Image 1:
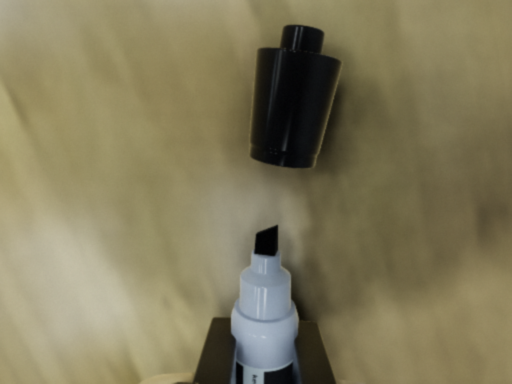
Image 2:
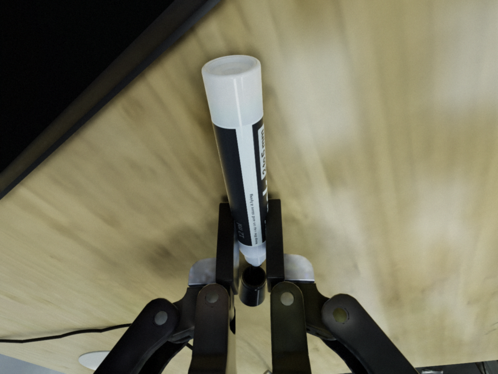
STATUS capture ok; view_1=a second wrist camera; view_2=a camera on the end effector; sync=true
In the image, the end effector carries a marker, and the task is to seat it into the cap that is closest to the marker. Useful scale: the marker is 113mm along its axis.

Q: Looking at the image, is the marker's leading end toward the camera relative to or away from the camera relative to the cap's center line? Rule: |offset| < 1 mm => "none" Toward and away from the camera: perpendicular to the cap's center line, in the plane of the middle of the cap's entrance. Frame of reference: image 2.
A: toward
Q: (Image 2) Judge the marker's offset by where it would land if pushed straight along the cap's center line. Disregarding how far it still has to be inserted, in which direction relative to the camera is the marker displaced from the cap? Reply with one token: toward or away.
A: toward
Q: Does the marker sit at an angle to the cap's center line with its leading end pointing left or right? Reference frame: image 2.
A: right
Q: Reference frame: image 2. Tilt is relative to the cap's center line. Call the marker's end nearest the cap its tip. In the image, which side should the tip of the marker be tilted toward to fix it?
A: Left
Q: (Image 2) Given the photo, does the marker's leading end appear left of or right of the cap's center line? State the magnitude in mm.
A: 0 mm
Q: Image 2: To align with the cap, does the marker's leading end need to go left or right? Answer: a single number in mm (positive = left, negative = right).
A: 0
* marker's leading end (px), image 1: (270, 225)
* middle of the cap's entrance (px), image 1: (281, 160)
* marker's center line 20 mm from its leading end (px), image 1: (268, 303)
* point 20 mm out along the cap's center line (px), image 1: (267, 242)
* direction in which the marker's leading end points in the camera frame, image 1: [0.02, -0.97, -0.25]
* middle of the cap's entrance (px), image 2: (254, 275)
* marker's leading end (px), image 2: (255, 267)
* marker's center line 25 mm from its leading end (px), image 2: (252, 241)
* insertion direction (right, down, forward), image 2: [-0.04, 0.72, 0.69]
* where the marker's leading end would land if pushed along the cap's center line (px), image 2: (254, 280)
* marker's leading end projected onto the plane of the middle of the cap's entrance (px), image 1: (281, 163)
